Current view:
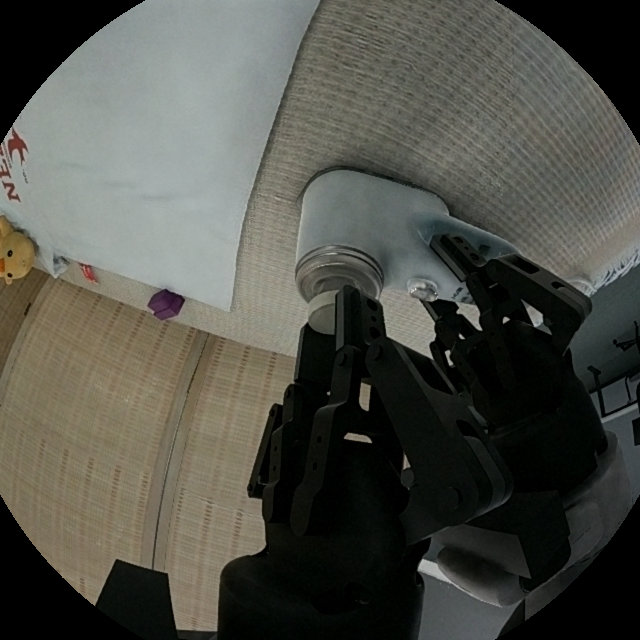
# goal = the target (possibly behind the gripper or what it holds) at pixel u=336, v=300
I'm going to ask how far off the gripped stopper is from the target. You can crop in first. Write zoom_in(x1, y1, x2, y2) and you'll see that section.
zoom_in(300, 240, 400, 340)
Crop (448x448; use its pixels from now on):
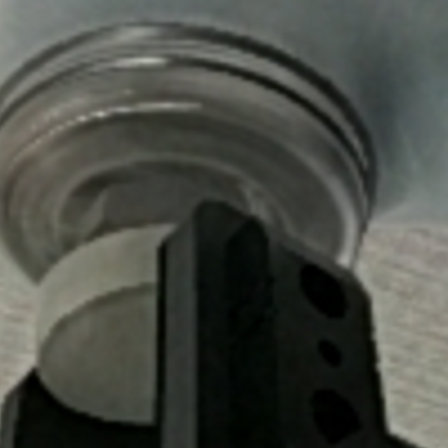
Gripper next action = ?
Swing the gripped stopper's back end 11° to the left and 3° away from the viewer, pivoting on its leading end. Move the gripped stopper 3 mm away from the viewer. Then guide it straight on.
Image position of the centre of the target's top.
x=164, y=271
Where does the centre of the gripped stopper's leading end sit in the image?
x=154, y=305
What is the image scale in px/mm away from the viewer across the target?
4.6
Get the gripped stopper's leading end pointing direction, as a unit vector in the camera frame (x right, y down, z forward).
[-0.06, -0.82, 0.57]
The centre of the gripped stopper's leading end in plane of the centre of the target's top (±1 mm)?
no
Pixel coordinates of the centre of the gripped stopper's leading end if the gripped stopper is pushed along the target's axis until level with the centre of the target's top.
x=160, y=258
